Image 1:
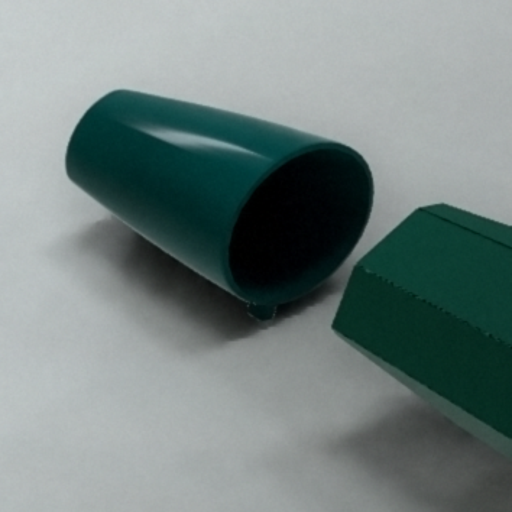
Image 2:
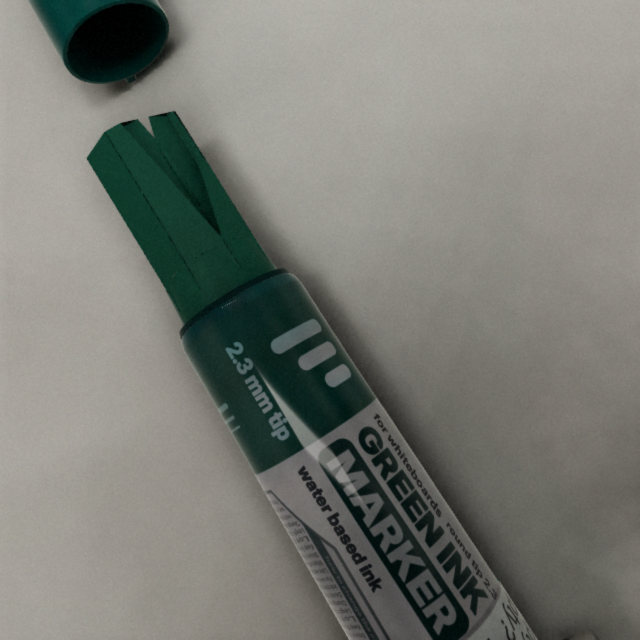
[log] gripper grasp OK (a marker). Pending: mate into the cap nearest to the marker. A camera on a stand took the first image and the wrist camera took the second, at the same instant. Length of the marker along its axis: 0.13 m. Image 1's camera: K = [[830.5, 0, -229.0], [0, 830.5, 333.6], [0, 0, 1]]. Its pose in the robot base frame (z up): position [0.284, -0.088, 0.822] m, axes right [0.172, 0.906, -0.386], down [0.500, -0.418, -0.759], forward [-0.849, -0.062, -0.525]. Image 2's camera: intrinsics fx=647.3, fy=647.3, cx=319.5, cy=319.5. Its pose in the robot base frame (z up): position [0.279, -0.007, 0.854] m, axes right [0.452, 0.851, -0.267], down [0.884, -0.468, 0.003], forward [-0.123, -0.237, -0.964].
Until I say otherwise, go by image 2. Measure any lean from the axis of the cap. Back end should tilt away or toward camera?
toward
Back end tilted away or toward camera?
away
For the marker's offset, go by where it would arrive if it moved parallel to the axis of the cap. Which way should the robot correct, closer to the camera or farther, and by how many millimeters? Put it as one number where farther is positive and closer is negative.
+2.9 mm
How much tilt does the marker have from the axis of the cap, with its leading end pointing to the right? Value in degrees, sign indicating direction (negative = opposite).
-1.2
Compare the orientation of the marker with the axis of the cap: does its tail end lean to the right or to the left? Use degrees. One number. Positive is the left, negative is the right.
-1.2
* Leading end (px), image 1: x=413, y=281
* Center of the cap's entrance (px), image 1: x=297, y=228
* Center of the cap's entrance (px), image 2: x=117, y=44
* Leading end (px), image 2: x=135, y=142
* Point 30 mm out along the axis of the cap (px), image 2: x=209, y=199
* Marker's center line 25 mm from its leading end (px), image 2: x=221, y=282
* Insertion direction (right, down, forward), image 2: [-0.51, -0.85, 0.14]
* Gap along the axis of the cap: 17.6 mm
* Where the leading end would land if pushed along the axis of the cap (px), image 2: x=81, y=50
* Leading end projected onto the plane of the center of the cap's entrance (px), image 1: x=259, y=211
